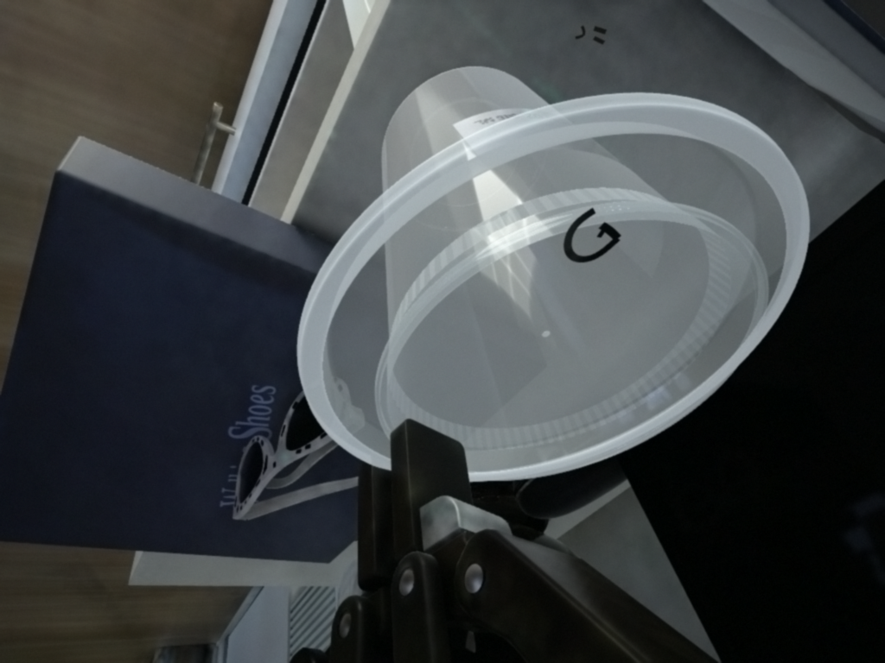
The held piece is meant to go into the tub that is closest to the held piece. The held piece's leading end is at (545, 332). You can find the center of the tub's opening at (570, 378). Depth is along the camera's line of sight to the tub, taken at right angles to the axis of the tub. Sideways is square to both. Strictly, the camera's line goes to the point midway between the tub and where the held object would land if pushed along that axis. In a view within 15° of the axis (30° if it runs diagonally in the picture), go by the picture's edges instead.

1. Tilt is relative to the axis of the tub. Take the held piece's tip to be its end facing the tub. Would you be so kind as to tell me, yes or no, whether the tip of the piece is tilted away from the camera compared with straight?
No

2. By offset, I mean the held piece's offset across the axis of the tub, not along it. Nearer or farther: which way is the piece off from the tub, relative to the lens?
Nearer
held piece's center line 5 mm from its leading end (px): (552, 347)
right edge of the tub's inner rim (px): (755, 297)
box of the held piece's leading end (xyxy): [326, 119, 760, 449]
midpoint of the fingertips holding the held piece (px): (409, 451)
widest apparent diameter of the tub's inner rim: 388 px
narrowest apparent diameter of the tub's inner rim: 221 px
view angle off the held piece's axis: 52°
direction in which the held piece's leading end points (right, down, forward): [-0.20, -0.71, 0.67]
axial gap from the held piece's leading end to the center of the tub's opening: 0.73 cm
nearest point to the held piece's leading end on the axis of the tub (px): (579, 398)
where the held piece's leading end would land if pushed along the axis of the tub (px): (535, 312)
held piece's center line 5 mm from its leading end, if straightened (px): (552, 347)
